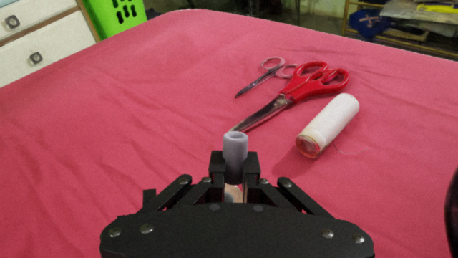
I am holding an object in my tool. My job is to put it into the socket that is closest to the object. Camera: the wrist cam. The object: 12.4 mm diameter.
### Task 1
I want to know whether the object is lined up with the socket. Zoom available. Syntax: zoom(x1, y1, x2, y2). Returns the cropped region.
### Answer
zoom(170, 80, 300, 210)
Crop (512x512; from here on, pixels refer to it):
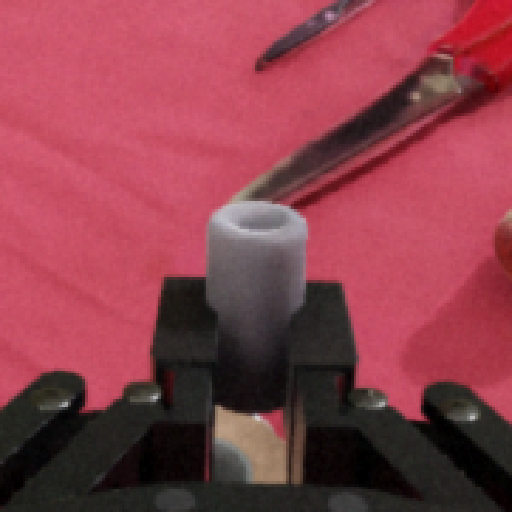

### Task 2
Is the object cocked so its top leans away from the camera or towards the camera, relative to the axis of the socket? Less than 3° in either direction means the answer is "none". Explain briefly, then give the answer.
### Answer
Bottom at (251, 391)
20 mm back along its center line: (256, 254)
If it were straight, that would be at (230, 282)
The difference has a component of 28.9 px away from the camera
At about 5.51 px/mm, that's 28.9 / 5.51 = 5.2 mm
Its top leans asin(5.2 / 20) = 15° that way, so its bottom points towards the camera
Final answer: away

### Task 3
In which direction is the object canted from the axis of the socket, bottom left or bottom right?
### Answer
left

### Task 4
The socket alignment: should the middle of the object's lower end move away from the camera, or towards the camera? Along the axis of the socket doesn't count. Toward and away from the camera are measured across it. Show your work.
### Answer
Bottom at (251, 391), socket at (200, 479)
Gap along the axis ≈ 18.0 mm
Pushed straight in, it lands at (267, 476)
Its miss has a component of 12.1 px towards the camera
Scale that way ≈ 5.7 px/mm
Offset = 12.1 / 5.7 = 2.1 mm
Final answer: away

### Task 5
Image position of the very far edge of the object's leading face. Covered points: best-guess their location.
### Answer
(242, 368)

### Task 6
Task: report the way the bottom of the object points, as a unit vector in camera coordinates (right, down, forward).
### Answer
[-0.03, 0.92, 0.38]

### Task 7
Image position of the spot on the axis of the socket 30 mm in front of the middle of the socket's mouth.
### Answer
(163, 332)

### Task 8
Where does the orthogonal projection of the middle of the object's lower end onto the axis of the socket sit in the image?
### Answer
(179, 395)
